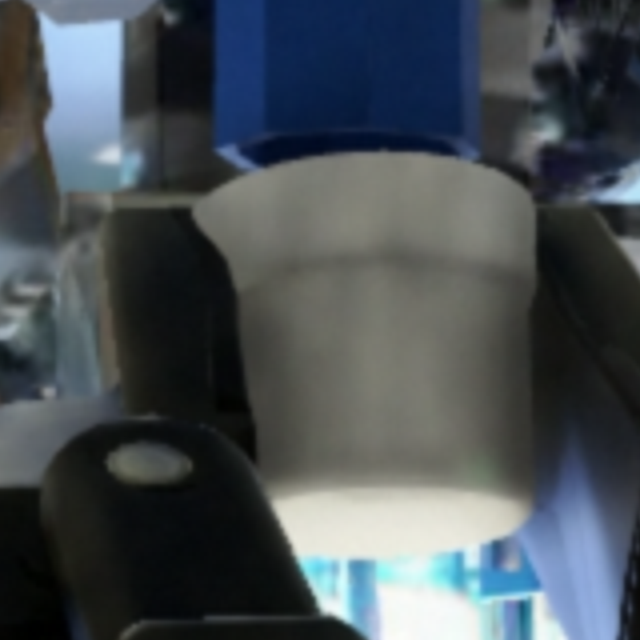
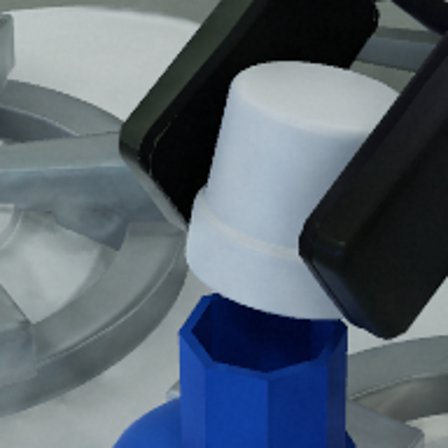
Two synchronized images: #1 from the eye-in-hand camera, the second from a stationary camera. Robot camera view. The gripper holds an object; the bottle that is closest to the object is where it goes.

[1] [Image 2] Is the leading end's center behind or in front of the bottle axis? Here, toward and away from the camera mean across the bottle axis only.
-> behind
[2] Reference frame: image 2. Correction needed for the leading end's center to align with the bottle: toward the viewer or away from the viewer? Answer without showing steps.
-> toward
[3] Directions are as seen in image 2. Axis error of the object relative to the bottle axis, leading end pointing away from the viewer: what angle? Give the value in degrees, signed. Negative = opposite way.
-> -9
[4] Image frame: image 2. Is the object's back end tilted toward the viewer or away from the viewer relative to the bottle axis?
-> away
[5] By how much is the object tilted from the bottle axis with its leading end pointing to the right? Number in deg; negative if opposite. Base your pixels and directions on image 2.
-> -10
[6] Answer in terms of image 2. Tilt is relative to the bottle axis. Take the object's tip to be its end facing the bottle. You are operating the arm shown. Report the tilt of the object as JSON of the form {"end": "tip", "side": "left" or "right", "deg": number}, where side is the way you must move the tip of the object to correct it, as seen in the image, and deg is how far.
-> {"end": "tip", "side": "right", "deg": 10}
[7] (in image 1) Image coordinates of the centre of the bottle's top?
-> [347, 153]
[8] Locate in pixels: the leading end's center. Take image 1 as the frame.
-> [358, 220]
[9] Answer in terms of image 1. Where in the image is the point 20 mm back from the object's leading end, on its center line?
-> [375, 483]
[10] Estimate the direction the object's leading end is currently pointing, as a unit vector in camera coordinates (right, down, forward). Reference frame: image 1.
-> [0.01, -0.91, 0.40]
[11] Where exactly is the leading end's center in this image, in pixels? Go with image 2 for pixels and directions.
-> [289, 271]
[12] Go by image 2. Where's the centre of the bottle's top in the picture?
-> [263, 329]
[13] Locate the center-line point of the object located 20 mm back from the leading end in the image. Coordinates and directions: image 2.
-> [319, 116]
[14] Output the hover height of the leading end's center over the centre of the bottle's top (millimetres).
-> 6 mm
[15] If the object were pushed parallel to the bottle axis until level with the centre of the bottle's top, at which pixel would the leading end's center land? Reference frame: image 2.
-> [289, 311]
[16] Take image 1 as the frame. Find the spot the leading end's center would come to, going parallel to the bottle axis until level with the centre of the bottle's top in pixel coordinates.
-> [357, 141]
